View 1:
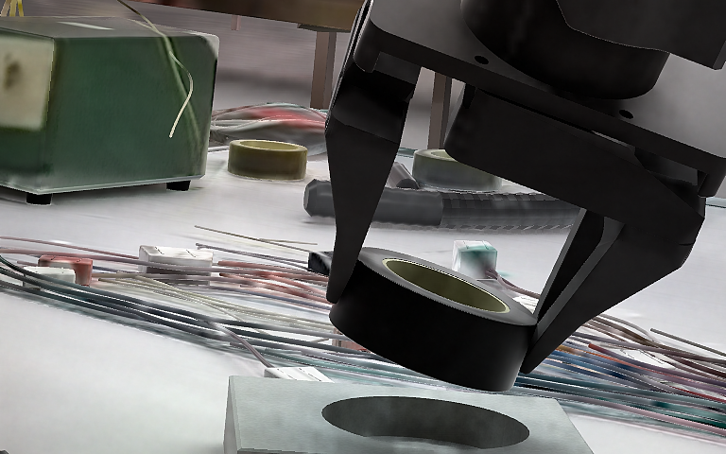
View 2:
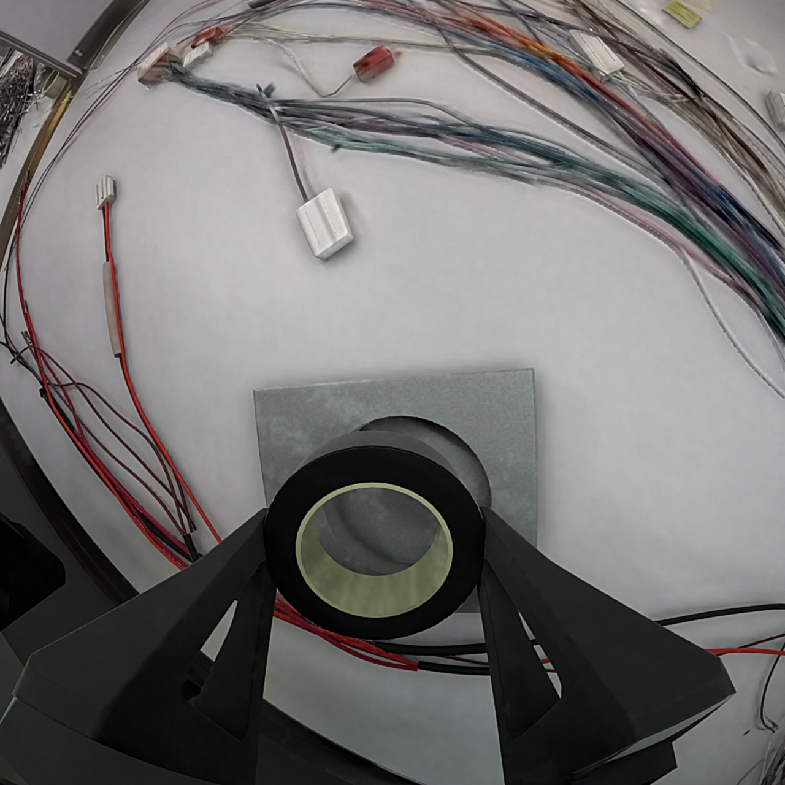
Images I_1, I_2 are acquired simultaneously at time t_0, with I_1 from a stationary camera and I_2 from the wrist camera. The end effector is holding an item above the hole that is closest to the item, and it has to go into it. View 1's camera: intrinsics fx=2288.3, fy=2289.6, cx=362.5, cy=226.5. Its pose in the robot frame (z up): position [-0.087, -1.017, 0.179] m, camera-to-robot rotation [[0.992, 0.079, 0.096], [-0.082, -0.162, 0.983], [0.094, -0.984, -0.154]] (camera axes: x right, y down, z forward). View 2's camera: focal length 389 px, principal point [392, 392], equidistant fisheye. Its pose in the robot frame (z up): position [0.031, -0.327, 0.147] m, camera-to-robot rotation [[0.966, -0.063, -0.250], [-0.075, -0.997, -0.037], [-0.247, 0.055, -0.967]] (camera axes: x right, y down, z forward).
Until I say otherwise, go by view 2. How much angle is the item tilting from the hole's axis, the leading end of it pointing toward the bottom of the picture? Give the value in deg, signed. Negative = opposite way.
-1

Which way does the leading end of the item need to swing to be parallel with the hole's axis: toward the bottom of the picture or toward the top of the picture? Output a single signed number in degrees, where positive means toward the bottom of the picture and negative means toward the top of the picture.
1

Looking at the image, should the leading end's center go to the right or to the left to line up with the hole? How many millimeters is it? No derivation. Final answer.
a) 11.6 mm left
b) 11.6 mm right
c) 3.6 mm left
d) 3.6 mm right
d

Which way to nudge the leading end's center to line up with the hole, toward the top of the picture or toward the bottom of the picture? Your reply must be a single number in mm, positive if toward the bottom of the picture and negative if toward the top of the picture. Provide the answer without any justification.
0.2

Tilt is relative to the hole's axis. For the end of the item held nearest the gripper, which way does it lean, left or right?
right

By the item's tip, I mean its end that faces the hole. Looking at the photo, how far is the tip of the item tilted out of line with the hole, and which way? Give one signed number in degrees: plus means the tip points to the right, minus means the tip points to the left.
-15°
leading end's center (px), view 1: [420, 351]
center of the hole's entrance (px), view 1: [425, 421]
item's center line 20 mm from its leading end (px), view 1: [444, 288]
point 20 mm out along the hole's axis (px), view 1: [432, 354]
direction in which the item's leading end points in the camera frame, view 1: [-0.35, 0.92, 0.17]
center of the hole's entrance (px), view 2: [402, 502]
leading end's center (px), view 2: [375, 523]
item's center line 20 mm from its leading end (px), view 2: [373, 554]
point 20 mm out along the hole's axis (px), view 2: [387, 524]
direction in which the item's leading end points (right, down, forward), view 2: [-0.02, -0.08, 1.00]
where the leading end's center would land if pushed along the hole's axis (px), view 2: [392, 501]
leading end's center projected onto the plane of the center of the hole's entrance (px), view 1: [413, 420]

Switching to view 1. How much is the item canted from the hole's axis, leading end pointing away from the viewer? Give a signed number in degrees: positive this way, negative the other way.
1

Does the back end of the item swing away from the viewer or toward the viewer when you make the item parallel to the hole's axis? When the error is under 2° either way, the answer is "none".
none
